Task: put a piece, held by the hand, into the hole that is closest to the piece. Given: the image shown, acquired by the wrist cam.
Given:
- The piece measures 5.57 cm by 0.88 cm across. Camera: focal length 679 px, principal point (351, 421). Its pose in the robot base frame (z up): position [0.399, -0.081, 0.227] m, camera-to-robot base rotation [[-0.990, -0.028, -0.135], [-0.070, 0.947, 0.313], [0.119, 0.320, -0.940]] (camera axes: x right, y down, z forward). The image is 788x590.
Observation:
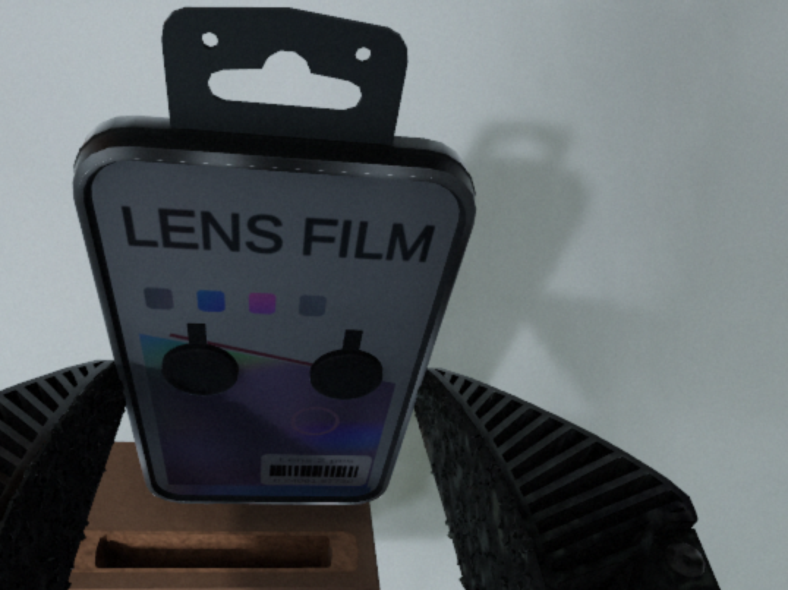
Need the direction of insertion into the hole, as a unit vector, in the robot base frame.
[0.00, 0.90, -0.44]
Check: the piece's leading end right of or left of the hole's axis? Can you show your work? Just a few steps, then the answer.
Leading end at (268, 491), hole at (216, 551)
Gap along the axis ≈ 13.3 mm
Pushed straight in, it lands at (267, 524)
Its miss has a component of 50.1 px right
Scale that way ≈ 4.08 px/mm
Offset = 50.1 / 4.08 = 12.3 mm
Final answer: Right
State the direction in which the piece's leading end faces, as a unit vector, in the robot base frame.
[-0.01, 0.81, -0.59]
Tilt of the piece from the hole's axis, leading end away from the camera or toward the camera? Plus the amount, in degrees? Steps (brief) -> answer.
Leading end at (268, 491)
50 mm back along its center line: (274, 354)
If it were straight, that would be at (276, 322)
The difference has a component of 29.4 px toward the camera
At about 3.35 px/mm, that's 29.4 / 3.35 = 8.8 mm
Its rear end leans asin(8.8 / 50) = 10° that way, so its leading end points away from the camera
Final answer: Away, 10°
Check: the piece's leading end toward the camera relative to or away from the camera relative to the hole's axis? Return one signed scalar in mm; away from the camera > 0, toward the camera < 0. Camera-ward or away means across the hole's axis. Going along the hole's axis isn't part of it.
7.7
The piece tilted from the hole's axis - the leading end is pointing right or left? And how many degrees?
Right, 1°
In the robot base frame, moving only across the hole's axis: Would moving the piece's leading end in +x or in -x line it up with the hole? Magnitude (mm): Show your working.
Move right ≈ -12.3 mm, along [-1.00, -0.01, -0.03]
Move away from the camera ≈ -7.7 mm, along [0.03, -0.44, -0.90]
x: -12.3 × -1.0 + -7.7 × 0.03 = 12.1 mm
Final answer: +x, 12.1 mm
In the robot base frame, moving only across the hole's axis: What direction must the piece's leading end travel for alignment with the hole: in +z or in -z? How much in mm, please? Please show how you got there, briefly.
Move right ≈ -12.3 mm, along [-1.00, -0.01, -0.03]
Move away from the camera ≈ -7.7 mm, along [0.03, -0.44, -0.90]
z: -12.3 × -0.03 + -7.7 × -0.9 = 7.3 mm
Final answer: +z, 7.3 mm
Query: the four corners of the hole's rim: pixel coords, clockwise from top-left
(99, 534), (331, 535), (333, 567), (91, 568)
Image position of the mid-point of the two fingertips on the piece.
(274, 327)
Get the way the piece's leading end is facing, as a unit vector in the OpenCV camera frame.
[-0.12, 0.57, 0.81]
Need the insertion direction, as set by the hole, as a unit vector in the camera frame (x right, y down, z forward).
[-0.12, 0.71, 0.70]
